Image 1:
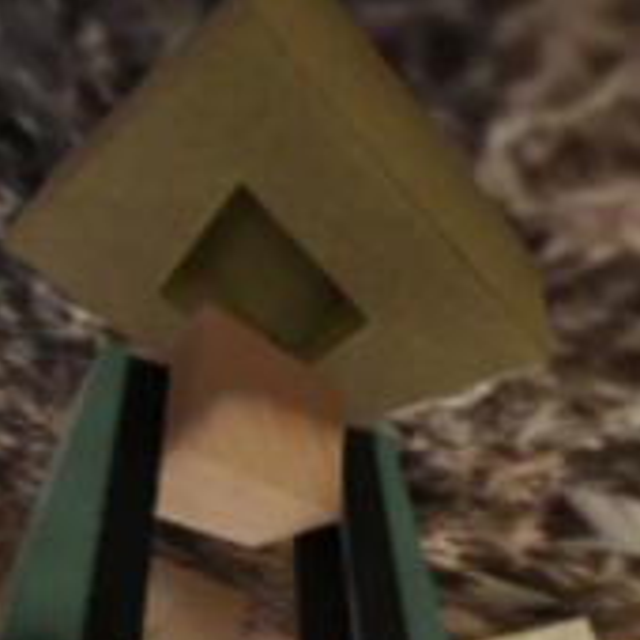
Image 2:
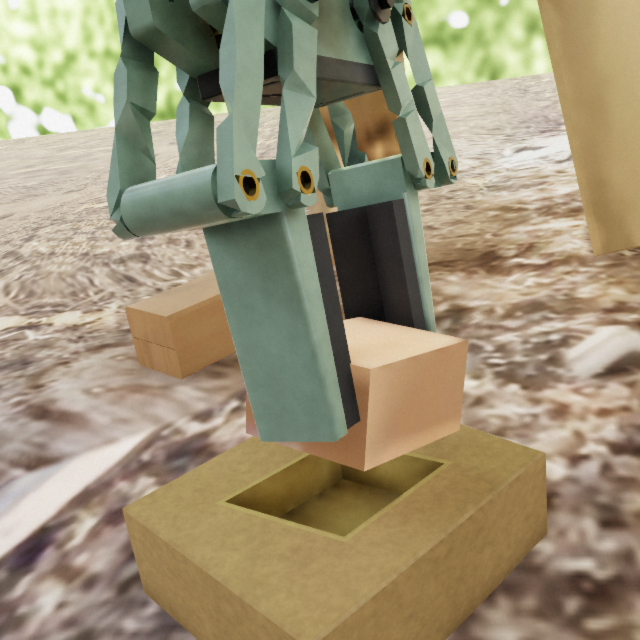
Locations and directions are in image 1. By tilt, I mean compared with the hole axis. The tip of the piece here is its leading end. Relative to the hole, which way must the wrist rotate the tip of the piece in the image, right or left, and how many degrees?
Right, 7 degrees
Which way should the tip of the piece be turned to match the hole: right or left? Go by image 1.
Right
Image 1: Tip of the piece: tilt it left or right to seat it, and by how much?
Right by 7°
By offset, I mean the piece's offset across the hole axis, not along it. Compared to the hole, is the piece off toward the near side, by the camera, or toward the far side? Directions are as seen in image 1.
Toward the far side, 7.2 mm.
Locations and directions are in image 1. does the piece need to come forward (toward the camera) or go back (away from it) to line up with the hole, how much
forward, 7.2 mm
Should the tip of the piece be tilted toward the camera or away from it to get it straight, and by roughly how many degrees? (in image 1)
Away from the camera, 8°
